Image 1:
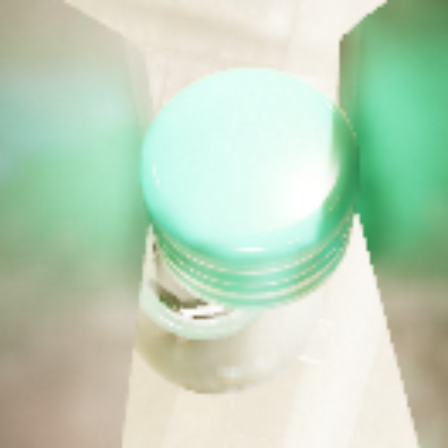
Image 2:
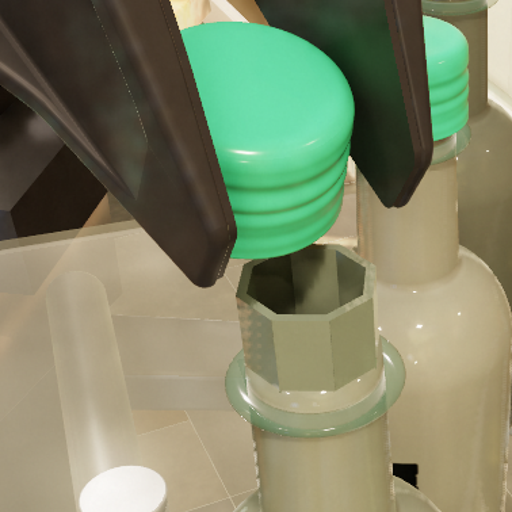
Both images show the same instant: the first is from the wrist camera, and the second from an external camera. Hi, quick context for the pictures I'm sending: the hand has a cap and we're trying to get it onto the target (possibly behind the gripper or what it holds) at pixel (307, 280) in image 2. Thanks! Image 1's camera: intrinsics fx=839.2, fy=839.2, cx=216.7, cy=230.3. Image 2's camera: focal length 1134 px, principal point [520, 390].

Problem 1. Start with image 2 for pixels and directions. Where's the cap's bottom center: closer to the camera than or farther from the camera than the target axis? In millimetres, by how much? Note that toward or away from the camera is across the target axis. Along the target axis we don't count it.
4.4 mm closer

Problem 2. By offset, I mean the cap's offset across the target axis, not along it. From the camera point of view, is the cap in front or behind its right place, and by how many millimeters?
In front, 4.4 mm
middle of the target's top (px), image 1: [197, 245]
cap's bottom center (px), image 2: [241, 185]
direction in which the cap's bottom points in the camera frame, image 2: [-0.23, 0.59, 0.77]
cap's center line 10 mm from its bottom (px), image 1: [250, 180]

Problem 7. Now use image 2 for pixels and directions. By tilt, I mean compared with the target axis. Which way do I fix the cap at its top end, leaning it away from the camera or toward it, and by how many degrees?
Away from the camera, 14°
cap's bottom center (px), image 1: [252, 218]
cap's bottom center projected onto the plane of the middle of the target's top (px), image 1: [253, 240]
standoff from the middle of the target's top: 18.4 mm
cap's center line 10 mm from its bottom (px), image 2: [244, 125]
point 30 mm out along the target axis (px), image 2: [288, 81]
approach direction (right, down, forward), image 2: [-0.04, 0.76, 0.65]

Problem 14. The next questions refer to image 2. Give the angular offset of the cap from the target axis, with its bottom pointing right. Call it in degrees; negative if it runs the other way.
-8
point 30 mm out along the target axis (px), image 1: [178, 206]
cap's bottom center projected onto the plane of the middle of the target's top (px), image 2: [256, 303]
